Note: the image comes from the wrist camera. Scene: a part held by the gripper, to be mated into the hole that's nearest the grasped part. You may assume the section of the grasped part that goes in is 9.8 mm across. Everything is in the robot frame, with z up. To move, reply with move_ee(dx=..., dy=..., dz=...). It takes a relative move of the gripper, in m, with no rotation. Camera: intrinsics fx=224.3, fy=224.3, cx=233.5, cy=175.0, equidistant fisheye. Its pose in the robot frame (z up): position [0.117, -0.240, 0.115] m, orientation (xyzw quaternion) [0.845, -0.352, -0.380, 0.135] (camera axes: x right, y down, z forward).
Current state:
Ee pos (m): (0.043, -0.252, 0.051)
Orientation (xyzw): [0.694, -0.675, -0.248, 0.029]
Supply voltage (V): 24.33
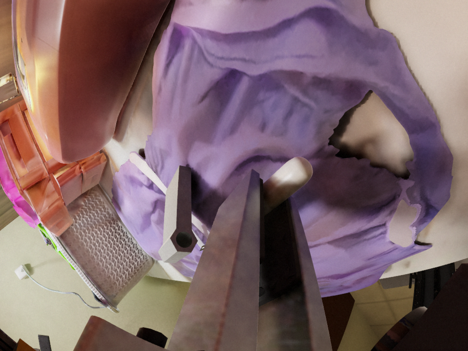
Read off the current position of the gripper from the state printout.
(0.043, -0.252, 0.051)
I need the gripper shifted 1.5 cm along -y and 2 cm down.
move_ee(dx=0.000, dy=-0.015, dz=-0.020)
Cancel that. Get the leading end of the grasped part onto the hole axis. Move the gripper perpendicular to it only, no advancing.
move_ee(dx=0.000, dy=0.012, dz=0.001)
